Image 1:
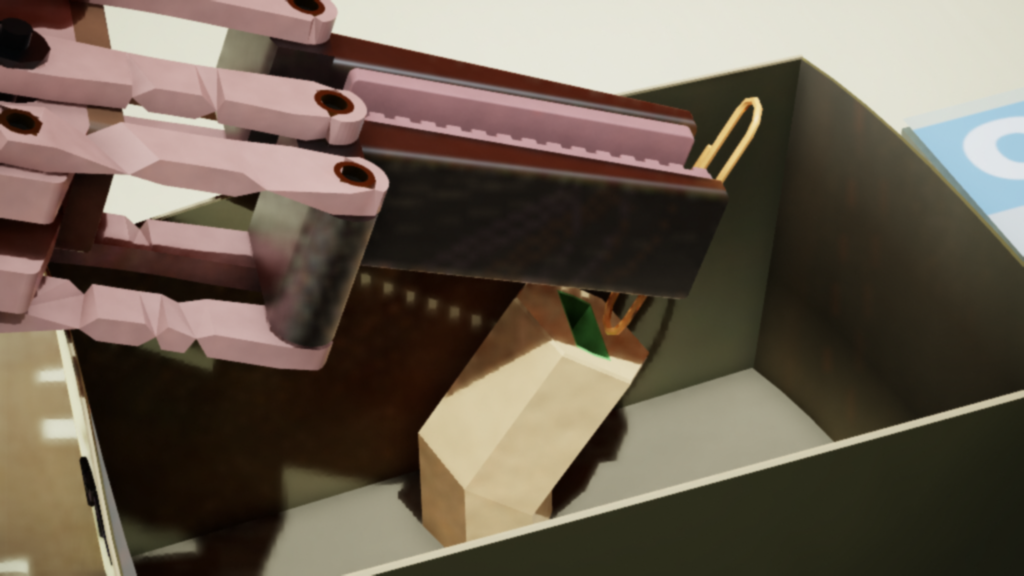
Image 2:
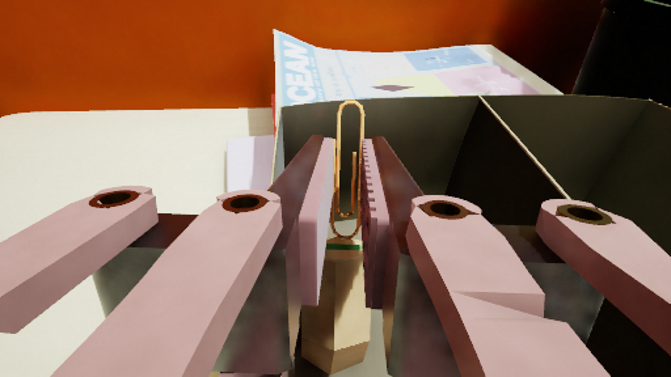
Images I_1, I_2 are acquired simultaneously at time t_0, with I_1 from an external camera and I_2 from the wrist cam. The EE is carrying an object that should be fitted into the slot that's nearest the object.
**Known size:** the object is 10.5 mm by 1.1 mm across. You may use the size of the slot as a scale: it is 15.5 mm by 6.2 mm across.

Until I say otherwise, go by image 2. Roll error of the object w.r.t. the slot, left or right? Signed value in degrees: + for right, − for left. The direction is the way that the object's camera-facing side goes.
-4
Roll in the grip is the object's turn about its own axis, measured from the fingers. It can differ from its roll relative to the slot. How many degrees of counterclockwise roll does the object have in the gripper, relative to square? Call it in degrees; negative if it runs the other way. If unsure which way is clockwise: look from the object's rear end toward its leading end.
-5
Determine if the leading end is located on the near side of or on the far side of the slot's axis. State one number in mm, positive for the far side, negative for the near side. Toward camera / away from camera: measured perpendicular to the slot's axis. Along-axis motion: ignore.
+2.3
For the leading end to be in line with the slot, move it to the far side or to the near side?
Near side
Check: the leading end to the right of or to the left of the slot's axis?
Right
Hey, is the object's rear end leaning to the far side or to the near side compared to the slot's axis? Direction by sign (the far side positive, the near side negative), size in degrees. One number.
-3
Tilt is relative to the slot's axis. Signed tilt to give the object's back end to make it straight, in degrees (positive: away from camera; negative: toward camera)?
+3°
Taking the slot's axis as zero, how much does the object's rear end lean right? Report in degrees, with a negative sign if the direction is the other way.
0
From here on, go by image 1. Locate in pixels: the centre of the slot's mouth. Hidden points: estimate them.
[583, 325]
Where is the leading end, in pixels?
[605, 328]
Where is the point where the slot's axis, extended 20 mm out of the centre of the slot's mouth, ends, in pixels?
[651, 232]
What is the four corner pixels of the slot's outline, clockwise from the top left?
[558, 290], [589, 303], [609, 360], [577, 347]
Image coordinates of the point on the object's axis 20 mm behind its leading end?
[668, 233]
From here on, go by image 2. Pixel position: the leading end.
[344, 239]
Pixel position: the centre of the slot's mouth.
[337, 246]
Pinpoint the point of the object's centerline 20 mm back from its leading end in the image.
[346, 183]
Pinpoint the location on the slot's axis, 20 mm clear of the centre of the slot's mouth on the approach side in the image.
[338, 189]
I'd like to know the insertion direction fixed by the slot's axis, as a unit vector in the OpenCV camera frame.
[-0.01, 0.99, 0.13]
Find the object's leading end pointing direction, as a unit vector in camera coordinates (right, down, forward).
[-0.02, 0.98, 0.19]
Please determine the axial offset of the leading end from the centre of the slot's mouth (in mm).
2.1
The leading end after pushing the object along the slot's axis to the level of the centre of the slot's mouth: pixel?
[344, 244]
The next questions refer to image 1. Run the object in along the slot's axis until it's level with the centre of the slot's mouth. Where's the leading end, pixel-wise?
[598, 338]
